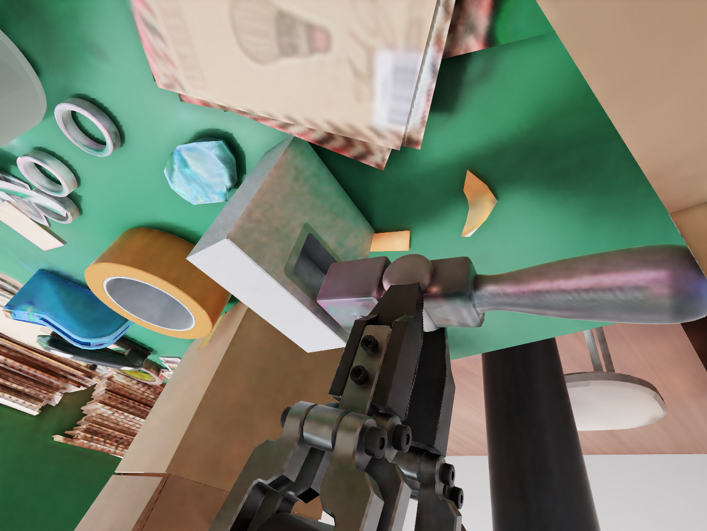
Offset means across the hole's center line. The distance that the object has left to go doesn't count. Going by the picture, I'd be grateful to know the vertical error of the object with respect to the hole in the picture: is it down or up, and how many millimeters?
Down, 14.2 mm

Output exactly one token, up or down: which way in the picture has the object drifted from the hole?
down

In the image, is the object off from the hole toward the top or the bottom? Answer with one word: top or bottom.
bottom

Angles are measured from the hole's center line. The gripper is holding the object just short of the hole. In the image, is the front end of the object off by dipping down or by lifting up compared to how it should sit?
up

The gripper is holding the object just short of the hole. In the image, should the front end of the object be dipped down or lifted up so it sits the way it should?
down

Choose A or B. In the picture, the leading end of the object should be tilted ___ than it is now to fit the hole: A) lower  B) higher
A

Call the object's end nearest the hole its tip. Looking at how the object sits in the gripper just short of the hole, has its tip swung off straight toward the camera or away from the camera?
Its tip has swung 2° away from the camera.

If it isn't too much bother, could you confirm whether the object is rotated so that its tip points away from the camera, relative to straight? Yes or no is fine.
Yes
